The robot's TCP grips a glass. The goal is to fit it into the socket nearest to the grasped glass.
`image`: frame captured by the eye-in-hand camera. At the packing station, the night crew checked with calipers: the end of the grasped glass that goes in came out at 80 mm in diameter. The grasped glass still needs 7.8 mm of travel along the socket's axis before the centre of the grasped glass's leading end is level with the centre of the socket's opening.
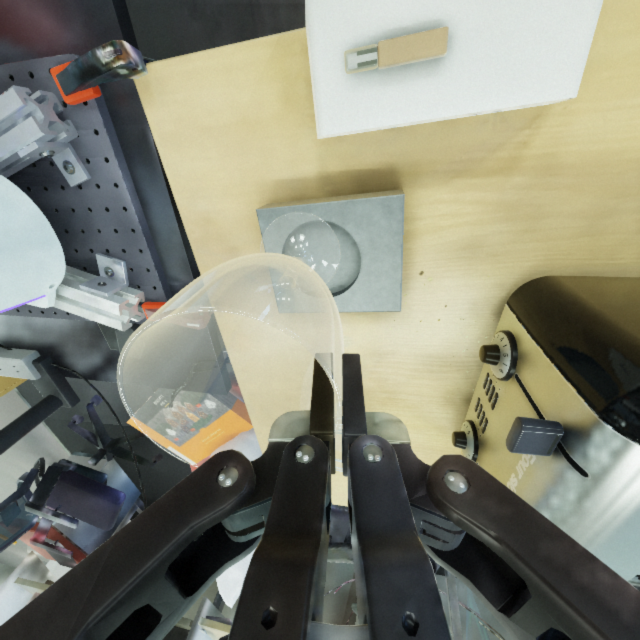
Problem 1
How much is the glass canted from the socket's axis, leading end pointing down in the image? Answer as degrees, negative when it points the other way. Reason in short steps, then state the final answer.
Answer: Leading end at [300, 254]
50 mm back along its center line: [293, 269]
If it were straight, that would be at [285, 273]
The difference has a component of 3.6 px up in the image
At about 1.12 px/mm, that's 3.6 / 1.12 = 3.2 mm
Its back end leans asin(3.2 / 50) = 4° that way, so its leading end points down in the image
Answer: 4
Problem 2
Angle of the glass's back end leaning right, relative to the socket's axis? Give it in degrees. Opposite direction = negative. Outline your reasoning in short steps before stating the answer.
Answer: Leading end at [300, 254]
50 mm back along its center line: [293, 269]
If it were straight, that would be at [285, 273]
The difference has a component of 7.2 px right
At about 1.15 px/mm, that's 7.2 / 1.15 = 6.3 mm
Its back end leans asin(6.3 / 50) = 7° that way, so its leading end points left
Answer: 7
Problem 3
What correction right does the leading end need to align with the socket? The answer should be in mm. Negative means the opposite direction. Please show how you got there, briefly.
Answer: Leading end at [300, 254], socket at [320, 262]
Gap along the axis ≈ 7.8 mm
Pushed straight in, it lands at [302, 251]
Its miss has a component of 18.4 px left
Scale that way ≈ 0.96 px/mm
Offset = 18.4 / 0.96 = 19.2 mm
Answer: 19.2
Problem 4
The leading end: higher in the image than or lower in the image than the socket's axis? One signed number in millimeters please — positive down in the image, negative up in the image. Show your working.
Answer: Leading end at [300, 254], socket at [320, 262]
Gap along the axis ≈ 7.8 mm
Pushed straight in, it lands at [302, 251]
Its miss has a component of 9.0 px up in the image
Scale that way ≈ 0.95 px/mm
Offset = 9.0 / 0.95 = 9.5 mm
Answer: -9.5
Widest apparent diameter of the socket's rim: 81 px
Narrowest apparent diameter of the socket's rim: 76 px
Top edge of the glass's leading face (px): [298, 211]
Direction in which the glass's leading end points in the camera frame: [0.06, -0.47, 0.88]
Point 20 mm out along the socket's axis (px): [316, 269]
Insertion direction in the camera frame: [0.18, -0.51, 0.84]
